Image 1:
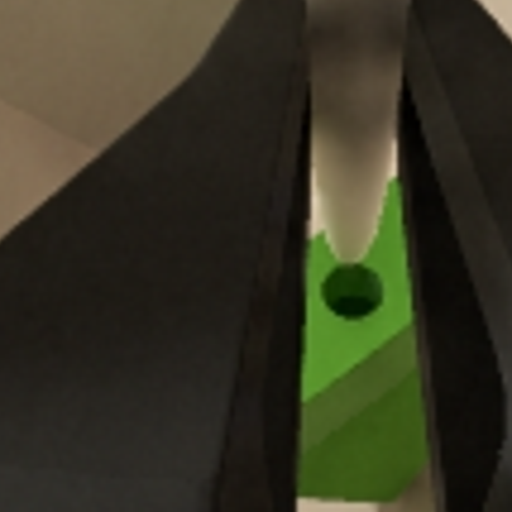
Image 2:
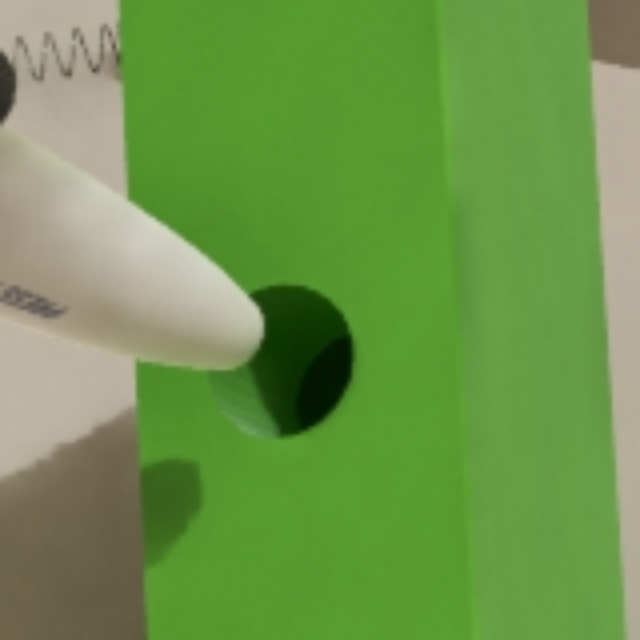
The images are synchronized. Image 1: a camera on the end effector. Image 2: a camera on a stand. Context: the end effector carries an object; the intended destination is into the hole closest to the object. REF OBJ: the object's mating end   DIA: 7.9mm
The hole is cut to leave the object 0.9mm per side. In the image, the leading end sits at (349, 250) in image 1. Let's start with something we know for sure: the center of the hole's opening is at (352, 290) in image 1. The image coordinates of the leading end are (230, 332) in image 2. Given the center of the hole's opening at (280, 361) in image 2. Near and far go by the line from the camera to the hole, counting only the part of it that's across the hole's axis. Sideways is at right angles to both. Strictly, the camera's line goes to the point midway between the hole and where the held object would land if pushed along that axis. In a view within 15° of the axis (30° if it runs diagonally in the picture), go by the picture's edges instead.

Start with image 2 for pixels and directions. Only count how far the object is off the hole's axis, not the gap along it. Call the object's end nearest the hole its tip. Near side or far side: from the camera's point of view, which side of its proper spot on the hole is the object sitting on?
Near side

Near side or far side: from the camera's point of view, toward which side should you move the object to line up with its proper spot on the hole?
Far side

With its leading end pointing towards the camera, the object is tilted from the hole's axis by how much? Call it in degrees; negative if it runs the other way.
2.8

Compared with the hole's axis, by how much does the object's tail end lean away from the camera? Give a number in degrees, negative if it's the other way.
2.8
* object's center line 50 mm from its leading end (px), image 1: (353, 99)
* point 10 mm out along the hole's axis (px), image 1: (352, 269)
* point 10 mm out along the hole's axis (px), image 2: (221, 332)
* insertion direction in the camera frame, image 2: [0.47, 0.09, 0.88]
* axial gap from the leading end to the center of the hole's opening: 13 mm
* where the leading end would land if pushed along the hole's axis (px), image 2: (306, 370)
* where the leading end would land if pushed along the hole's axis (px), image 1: (349, 280)

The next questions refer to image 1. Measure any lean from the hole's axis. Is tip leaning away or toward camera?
away

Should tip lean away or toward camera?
toward
